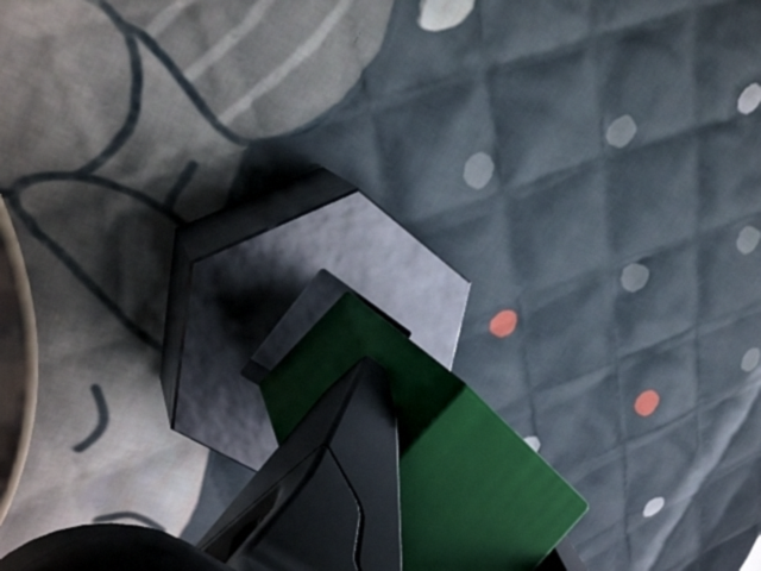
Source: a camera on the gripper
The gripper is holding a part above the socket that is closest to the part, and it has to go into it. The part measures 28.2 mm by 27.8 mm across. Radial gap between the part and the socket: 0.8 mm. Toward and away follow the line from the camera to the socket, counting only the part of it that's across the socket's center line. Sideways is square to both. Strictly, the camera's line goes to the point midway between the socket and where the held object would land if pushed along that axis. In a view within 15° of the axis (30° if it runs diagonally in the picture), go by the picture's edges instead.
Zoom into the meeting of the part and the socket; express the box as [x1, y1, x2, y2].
[200, 101, 670, 571]
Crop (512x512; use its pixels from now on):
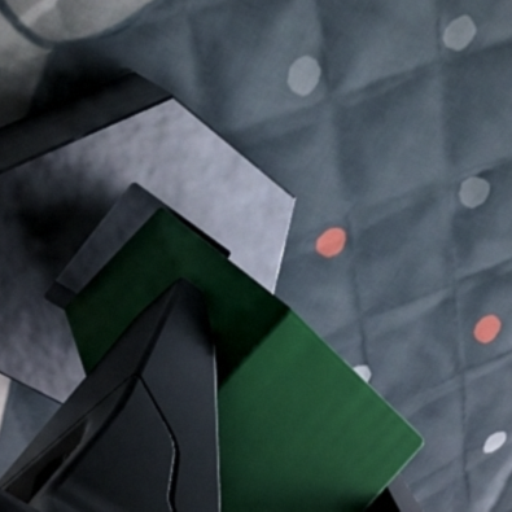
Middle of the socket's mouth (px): (141, 274)
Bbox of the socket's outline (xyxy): [42, 180, 232, 359]
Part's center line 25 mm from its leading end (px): (191, 342)
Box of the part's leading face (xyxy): [61, 204, 251, 391]
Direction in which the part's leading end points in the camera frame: [-0.26, -0.17, 0.95]
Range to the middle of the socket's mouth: 16.0 cm
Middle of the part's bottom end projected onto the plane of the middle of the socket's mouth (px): (149, 287)
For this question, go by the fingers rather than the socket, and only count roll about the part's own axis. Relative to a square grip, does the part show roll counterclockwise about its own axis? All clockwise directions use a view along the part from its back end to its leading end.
No
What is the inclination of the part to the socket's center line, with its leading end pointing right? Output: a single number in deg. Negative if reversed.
0
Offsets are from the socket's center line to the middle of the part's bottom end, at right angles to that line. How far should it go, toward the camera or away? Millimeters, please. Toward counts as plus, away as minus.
+3.8 mm
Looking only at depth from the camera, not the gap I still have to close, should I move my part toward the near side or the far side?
Toward the near side.
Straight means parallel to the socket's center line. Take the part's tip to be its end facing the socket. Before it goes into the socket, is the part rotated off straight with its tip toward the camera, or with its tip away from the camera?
It's rotated with its tip away from the camera.
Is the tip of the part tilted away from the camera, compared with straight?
Yes
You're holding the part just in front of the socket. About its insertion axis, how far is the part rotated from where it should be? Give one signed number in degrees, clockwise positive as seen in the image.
+7°
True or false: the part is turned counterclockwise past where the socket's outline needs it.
False
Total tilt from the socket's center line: 12 degrees
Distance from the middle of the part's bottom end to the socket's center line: 3.8 mm
